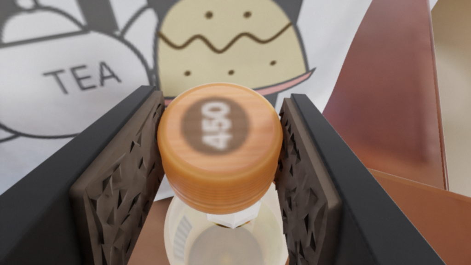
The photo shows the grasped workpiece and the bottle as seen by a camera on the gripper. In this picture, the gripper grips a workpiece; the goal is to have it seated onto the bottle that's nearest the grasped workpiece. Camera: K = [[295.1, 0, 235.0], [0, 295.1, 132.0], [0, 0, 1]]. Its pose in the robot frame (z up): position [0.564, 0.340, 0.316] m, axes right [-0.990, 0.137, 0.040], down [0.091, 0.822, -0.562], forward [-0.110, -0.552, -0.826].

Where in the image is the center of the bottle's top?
(231, 178)
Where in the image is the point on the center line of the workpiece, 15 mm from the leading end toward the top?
(220, 133)
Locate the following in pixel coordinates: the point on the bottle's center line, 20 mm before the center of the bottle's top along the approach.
(233, 150)
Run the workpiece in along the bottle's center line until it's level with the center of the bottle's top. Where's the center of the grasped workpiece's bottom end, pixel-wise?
(220, 189)
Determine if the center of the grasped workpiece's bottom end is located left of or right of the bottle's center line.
left
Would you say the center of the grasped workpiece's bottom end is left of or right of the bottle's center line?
left
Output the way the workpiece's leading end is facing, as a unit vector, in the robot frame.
[0.00, 0.01, -1.00]
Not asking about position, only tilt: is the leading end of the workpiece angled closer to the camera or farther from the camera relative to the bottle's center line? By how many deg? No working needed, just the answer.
closer, 0.8°
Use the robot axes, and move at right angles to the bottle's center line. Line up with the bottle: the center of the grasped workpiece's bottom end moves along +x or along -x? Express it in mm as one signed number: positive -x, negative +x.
4.4
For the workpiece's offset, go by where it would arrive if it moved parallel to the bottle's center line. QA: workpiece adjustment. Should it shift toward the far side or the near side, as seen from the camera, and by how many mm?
Far side, 4.2 mm
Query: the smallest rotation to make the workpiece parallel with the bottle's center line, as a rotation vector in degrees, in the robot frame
[-1, 0, 0]
